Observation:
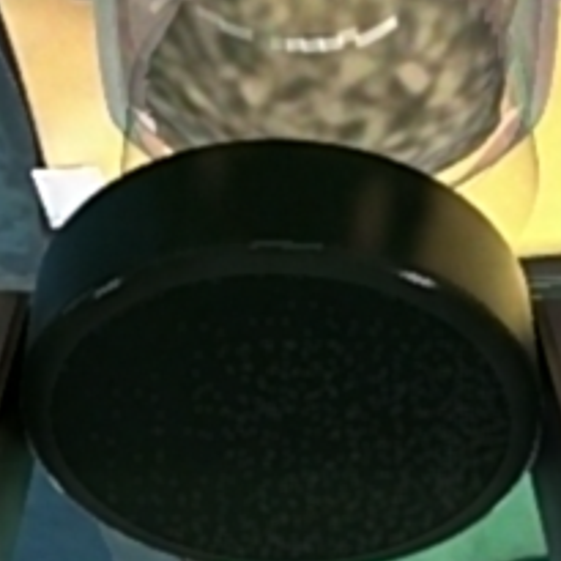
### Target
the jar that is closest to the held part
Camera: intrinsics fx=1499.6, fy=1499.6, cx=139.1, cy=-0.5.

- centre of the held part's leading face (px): (277, 316)
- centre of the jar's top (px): (324, 134)
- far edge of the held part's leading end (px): (281, 466)
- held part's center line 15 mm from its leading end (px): (277, 409)
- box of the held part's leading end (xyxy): [35, 134, 528, 466]
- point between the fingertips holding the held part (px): (277, 355)
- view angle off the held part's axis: 49°
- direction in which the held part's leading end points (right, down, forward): [0.08, -0.60, 0.80]
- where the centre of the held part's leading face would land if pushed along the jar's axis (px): (278, 136)
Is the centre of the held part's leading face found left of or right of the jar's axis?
left
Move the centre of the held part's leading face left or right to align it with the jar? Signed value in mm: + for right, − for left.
6.9
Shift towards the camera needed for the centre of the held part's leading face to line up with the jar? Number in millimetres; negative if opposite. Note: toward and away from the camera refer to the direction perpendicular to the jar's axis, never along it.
0.4
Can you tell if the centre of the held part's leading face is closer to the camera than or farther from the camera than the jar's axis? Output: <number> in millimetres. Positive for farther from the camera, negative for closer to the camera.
0.4
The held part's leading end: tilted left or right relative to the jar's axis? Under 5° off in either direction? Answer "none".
none
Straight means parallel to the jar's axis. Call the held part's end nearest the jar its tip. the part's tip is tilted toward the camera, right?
no
